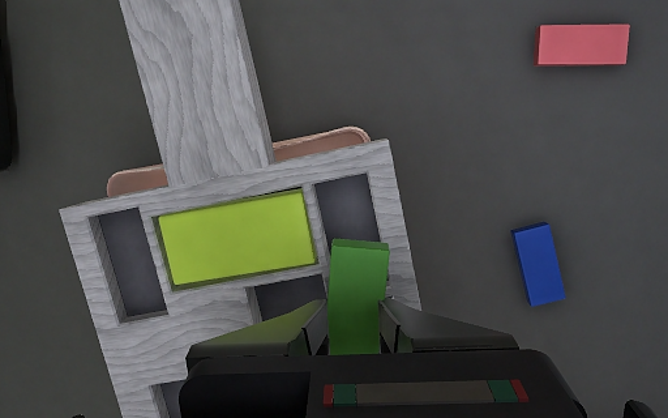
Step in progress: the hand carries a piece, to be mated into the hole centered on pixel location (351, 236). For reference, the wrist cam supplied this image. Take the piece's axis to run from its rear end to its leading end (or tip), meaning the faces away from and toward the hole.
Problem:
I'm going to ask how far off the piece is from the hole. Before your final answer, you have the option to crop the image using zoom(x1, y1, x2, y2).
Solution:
zoom(140, 48, 510, 418)
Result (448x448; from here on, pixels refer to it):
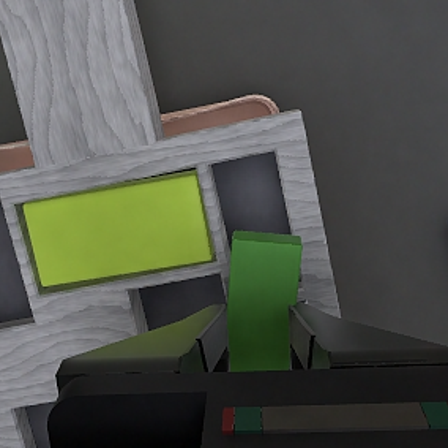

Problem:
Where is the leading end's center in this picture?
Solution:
[261, 302]

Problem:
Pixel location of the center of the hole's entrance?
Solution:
[255, 227]

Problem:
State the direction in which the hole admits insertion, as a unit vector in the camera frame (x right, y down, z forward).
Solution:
[0.06, -0.18, 0.98]

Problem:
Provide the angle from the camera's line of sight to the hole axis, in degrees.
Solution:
13 degrees

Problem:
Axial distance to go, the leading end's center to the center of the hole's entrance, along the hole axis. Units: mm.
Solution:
Unclear when looking along the axis: roughly 8 to 28 mm. A side view would settle it.

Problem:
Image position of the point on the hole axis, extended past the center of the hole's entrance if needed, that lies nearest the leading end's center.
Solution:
[253, 243]

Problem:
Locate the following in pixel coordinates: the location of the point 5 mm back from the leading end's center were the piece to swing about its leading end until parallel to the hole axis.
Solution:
[260, 308]

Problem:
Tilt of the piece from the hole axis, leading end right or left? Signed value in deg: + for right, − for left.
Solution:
-1

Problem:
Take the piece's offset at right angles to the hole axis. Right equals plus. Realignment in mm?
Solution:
-3.3 mm

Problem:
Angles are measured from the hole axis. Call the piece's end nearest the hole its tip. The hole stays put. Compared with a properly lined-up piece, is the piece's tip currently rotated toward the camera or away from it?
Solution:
The tip is rotated 6° toward the camera.

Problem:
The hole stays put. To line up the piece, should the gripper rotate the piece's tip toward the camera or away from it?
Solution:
Rotate the tip 6° away from the camera.

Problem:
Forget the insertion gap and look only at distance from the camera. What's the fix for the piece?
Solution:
Move it toward the camera.

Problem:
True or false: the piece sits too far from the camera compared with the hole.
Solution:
True

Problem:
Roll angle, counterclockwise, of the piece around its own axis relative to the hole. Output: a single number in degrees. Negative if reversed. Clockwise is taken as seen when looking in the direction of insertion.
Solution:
-16

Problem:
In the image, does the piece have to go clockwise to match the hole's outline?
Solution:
No.

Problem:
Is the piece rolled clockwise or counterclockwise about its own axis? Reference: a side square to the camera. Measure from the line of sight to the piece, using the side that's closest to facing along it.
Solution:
Clockwise

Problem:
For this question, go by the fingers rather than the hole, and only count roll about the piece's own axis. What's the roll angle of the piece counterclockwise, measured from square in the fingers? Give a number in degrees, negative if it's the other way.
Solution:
-7

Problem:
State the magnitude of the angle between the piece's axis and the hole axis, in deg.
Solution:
6 degrees
